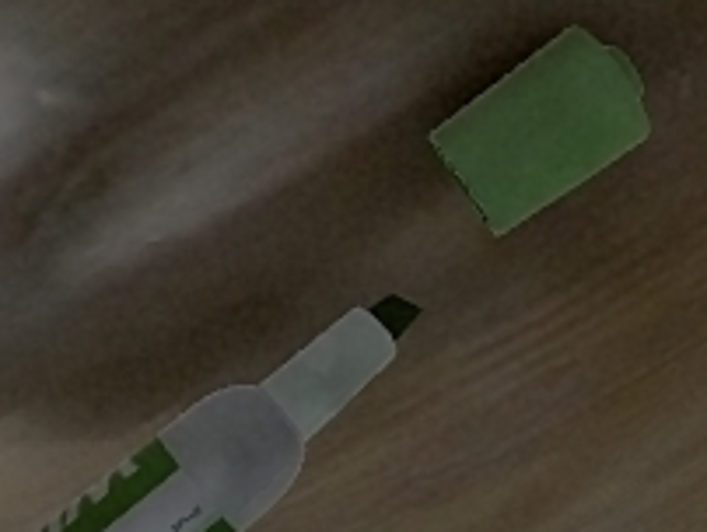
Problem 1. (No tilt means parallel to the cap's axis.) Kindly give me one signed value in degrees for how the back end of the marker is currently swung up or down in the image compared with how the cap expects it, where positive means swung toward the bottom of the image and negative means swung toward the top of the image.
+7.5°
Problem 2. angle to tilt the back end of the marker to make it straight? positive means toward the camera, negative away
-20.2°
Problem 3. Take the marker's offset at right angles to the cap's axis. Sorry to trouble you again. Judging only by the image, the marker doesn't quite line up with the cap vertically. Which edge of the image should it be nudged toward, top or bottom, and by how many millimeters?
Top, 8.8 mm
